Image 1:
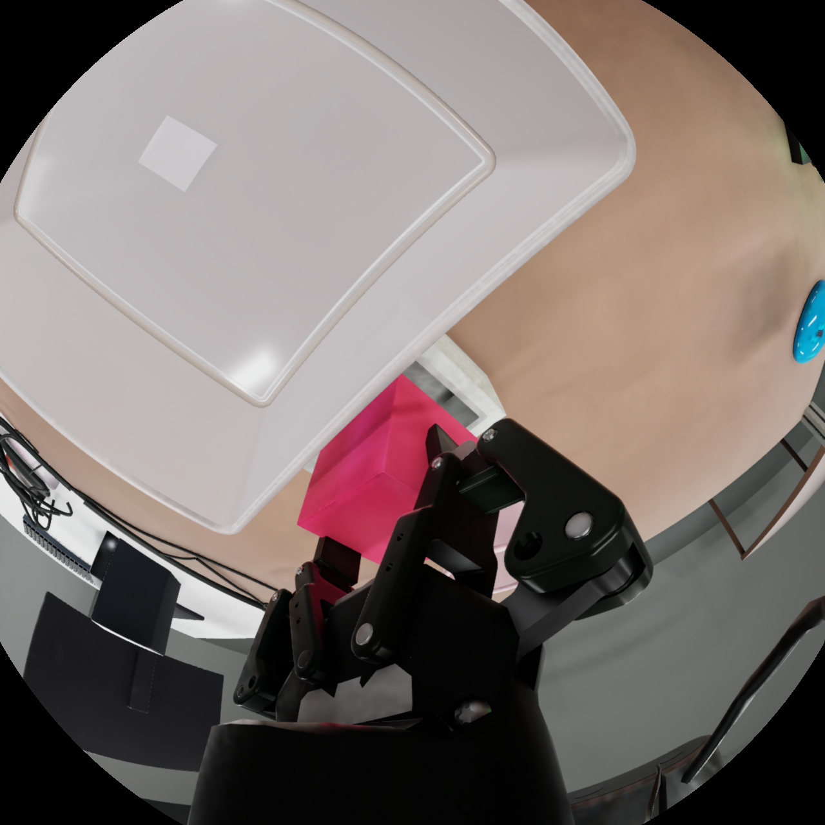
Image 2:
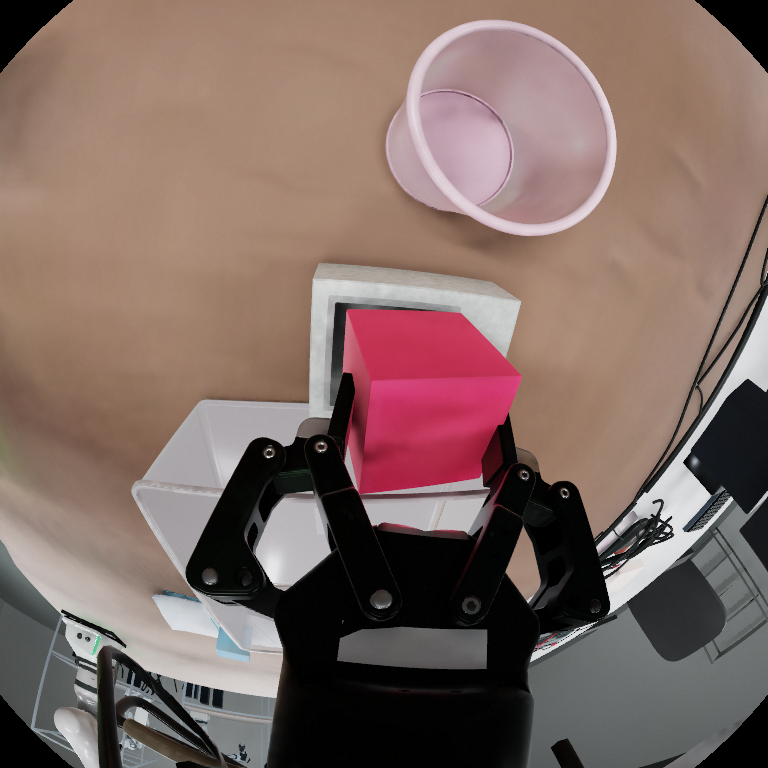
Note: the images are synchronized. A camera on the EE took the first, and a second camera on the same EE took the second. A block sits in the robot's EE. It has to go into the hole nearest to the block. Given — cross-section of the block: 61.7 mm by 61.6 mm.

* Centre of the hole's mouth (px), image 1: (401, 420)
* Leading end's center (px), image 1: (400, 435)
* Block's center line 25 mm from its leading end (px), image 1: (396, 470)
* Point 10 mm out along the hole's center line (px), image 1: (402, 432)
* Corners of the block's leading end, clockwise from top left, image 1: (325, 432), (398, 369), (478, 438), (402, 483)
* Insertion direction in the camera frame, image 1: [-0.09, -0.61, 0.79]
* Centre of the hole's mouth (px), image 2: (388, 360)
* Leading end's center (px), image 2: (398, 361)
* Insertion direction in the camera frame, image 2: [-0.11, -0.51, 0.85]
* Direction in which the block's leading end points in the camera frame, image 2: [-0.22, -0.57, 0.79]
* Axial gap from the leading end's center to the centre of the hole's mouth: 6.8 mm
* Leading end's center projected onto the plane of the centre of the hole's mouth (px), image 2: (397, 356)
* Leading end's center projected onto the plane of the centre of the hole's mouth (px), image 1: (400, 427)
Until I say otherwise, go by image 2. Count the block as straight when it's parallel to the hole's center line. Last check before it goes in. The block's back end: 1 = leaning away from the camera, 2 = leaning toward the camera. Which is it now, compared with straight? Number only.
1
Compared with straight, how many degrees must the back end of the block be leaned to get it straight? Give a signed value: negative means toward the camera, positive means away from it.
-7°
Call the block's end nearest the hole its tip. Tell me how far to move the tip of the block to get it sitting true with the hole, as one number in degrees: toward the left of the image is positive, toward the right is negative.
-5°
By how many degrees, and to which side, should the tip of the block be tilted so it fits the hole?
5° to the right
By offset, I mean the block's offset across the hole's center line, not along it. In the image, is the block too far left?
No
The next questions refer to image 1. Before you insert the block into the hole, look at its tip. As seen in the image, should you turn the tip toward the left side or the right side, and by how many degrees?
The left side, 8 degrees
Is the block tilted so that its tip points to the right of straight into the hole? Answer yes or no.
yes
